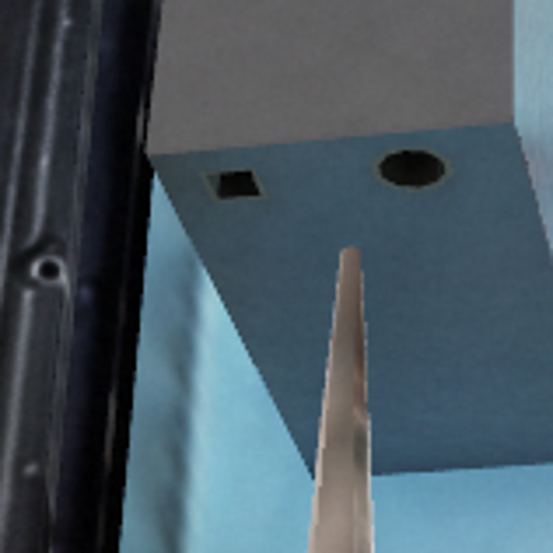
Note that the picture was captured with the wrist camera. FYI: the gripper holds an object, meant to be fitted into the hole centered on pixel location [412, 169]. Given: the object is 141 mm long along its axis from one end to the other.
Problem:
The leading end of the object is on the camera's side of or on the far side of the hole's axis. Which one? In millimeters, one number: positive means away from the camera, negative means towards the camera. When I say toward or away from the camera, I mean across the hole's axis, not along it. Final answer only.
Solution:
-3.6
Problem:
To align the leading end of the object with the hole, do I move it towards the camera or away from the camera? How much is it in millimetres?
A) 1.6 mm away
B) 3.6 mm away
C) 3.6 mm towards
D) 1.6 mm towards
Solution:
B
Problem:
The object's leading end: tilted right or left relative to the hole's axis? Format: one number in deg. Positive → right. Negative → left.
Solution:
-1
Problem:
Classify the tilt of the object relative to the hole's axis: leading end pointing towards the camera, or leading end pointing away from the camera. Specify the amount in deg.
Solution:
12° away
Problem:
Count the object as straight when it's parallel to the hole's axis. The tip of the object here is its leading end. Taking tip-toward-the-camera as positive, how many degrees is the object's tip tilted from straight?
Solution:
-12 degrees
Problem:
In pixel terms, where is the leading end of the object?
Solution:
(351, 253)
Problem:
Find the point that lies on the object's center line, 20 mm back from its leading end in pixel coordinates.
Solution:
(345, 413)
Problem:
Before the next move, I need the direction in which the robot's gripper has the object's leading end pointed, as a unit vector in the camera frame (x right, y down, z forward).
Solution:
[0.00, -0.63, 0.77]
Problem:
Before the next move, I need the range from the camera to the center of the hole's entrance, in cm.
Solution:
23.5 cm
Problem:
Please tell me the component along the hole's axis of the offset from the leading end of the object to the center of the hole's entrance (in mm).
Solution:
12.5
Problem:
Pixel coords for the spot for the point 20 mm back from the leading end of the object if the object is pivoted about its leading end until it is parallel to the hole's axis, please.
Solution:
(342, 438)
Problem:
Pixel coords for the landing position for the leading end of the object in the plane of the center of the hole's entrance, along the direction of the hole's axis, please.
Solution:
(356, 147)
